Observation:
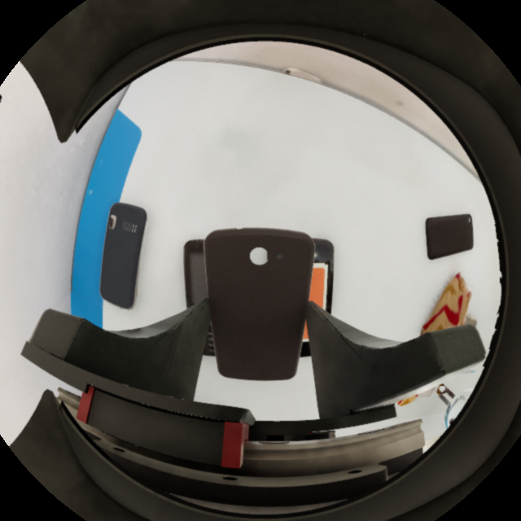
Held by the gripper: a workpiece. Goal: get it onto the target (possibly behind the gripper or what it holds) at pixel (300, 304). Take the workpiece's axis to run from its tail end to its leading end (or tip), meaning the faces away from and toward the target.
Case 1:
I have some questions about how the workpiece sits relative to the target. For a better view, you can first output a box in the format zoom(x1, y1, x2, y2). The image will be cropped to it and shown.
zoom(120, 230, 380, 490)
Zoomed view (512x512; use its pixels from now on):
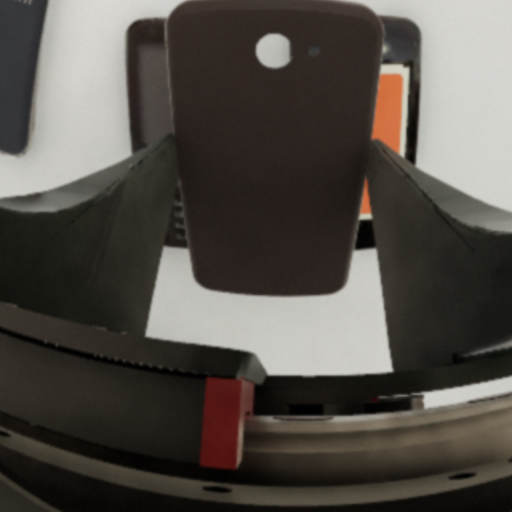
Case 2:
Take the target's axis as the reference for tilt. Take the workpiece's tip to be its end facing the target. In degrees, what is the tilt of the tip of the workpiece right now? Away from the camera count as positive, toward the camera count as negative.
-12°
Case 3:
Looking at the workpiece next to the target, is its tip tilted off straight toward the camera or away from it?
Its tip is tilted off toward the camera.
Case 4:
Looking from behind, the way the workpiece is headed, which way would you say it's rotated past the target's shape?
Clockwise.
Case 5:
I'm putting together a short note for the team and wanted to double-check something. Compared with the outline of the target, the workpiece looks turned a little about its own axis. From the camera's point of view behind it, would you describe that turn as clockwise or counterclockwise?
Clockwise
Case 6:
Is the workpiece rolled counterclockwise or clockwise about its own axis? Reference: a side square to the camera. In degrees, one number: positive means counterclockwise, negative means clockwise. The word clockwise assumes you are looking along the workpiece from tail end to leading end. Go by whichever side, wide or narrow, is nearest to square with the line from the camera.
2
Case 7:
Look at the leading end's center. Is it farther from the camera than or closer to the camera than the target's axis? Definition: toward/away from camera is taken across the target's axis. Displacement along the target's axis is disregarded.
Closer
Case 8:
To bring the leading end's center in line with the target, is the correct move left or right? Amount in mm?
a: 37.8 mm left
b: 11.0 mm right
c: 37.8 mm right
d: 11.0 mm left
c
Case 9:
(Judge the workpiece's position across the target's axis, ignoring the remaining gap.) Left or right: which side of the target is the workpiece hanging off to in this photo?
left
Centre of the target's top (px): (355, 146)
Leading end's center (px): (271, 174)
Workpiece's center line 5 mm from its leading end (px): (271, 182)
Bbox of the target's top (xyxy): [301, 61, 410, 222]
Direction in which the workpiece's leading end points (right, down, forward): [0.03, -0.35, 0.94]
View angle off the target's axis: 22°
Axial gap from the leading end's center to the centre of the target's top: 60.7 mm
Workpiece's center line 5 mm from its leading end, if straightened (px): (271, 180)
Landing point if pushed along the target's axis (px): (274, 127)
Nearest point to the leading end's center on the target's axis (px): (381, 197)
